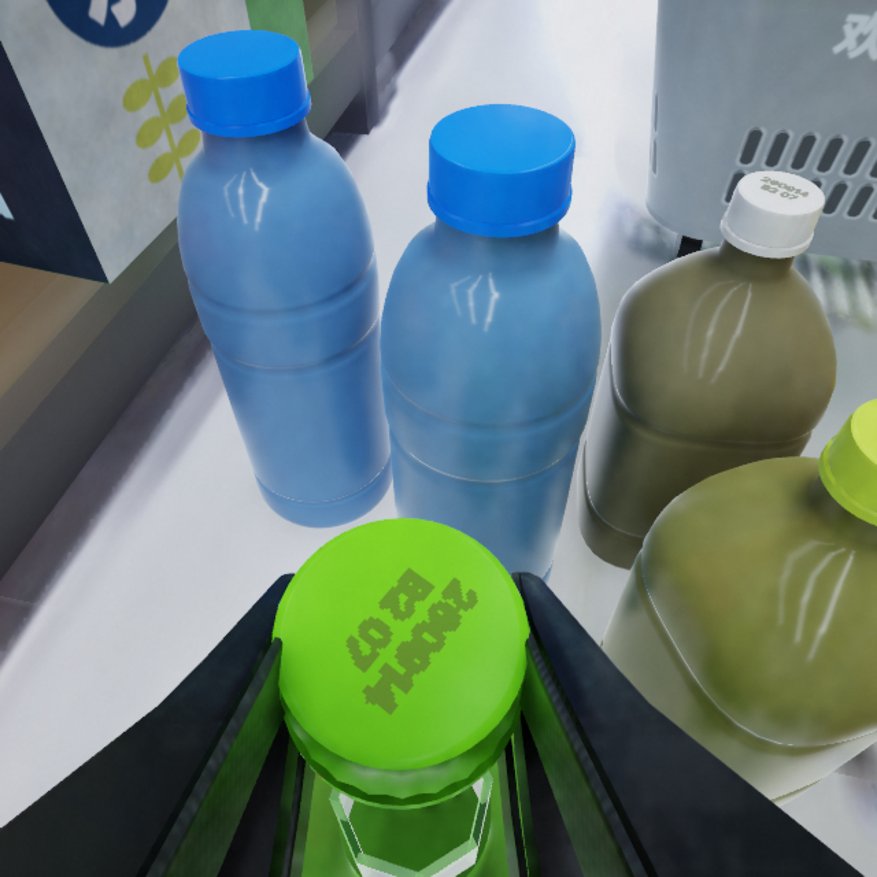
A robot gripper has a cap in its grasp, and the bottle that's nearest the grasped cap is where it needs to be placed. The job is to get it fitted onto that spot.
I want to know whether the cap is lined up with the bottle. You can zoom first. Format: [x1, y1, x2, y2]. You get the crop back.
[140, 387, 630, 877]
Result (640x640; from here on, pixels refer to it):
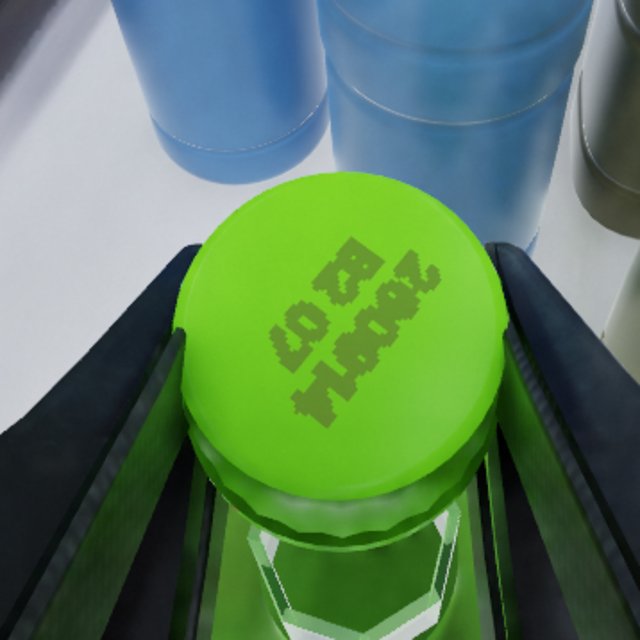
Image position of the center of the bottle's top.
[354, 524]
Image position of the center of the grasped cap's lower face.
[344, 377]
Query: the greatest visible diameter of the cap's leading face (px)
319 px
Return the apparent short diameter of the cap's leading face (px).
309 px
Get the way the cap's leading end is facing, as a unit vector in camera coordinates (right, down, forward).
[-0.03, 0.58, 0.82]
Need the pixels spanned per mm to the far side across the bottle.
8.9
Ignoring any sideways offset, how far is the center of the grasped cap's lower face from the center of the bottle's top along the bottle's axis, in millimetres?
Unclear from nearly end-on: probably 23 to 36 mm. A look from the side would settle it.
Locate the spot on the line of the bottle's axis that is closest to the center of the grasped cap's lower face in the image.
[344, 452]
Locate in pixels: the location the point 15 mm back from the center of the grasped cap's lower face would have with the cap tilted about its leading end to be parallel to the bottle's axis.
[336, 314]
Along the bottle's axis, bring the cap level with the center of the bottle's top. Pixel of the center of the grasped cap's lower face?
[353, 459]
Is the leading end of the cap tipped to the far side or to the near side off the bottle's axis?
far side
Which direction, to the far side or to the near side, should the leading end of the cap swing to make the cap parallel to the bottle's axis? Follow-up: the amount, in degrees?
near side, 5.5°
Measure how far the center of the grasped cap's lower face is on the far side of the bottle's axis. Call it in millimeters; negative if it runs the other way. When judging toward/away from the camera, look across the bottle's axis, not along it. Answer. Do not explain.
+7.5
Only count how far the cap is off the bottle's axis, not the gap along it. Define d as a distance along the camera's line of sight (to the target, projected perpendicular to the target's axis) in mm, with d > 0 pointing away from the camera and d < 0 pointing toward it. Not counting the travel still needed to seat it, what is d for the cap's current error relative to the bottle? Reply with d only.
7.5
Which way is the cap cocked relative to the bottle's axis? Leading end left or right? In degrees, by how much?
left, 1.2°
